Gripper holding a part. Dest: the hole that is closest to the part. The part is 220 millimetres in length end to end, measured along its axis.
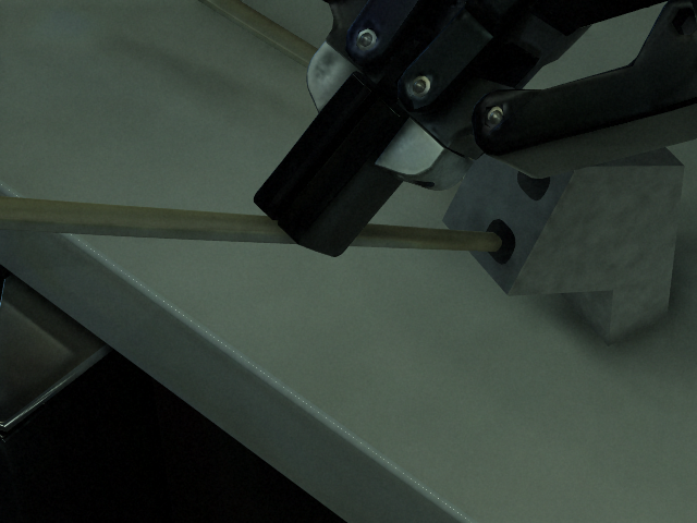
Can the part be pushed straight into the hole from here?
Not yet. Swing the part's rear end 3° toward the bottom of the picture and 17° further from the camera, pivoting on its leading end. Then slide it straight in.
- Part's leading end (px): (493, 241)
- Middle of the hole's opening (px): (499, 241)
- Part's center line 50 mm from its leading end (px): (392, 235)
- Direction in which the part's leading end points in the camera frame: [0.54, 0.02, 0.84]
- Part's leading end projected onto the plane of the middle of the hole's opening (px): (499, 241)
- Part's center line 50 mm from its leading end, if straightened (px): (345, 247)
